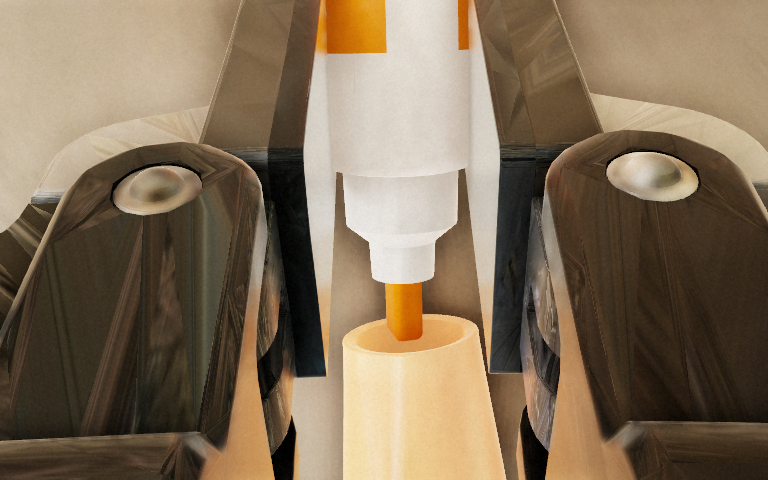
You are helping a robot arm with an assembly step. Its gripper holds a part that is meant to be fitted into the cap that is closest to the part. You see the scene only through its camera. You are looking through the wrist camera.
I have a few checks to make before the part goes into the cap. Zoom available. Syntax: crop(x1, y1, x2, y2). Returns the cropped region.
crop(190, 30, 620, 460)
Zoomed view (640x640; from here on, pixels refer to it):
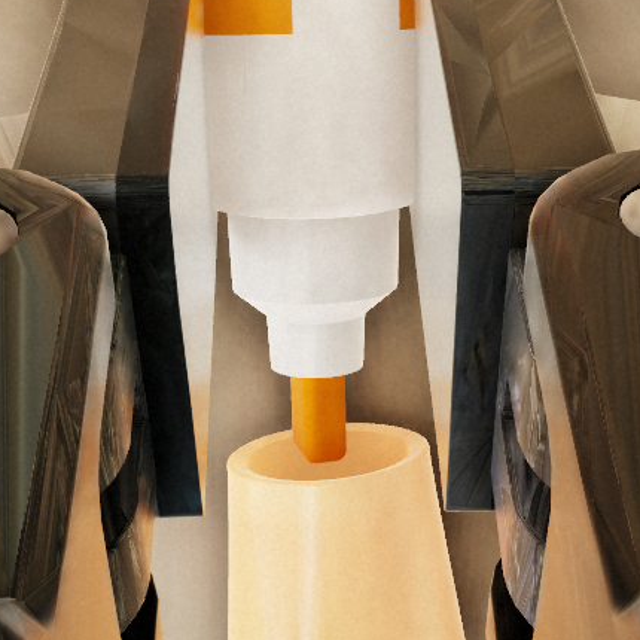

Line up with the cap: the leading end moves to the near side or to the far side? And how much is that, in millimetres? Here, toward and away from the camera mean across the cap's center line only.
3 mm to the far side

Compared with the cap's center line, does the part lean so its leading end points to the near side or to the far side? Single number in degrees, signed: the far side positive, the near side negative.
3.2

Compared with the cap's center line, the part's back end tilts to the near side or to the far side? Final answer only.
near side

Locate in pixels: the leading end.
[319, 454]

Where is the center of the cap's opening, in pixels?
[327, 451]

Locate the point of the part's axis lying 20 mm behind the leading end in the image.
[312, 190]

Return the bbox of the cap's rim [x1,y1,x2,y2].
[245, 427, 410, 477]

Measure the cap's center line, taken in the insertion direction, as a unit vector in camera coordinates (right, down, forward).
[0.10, 0.98, 0.18]

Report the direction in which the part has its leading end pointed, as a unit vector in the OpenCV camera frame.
[0.03, 0.97, 0.23]

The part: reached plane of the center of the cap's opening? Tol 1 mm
yes

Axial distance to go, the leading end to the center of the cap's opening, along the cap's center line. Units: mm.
1 mm

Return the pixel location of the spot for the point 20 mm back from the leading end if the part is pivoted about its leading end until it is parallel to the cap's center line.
[293, 189]

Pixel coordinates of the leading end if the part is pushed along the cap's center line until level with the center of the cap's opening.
[320, 463]

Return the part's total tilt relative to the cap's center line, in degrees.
5.0
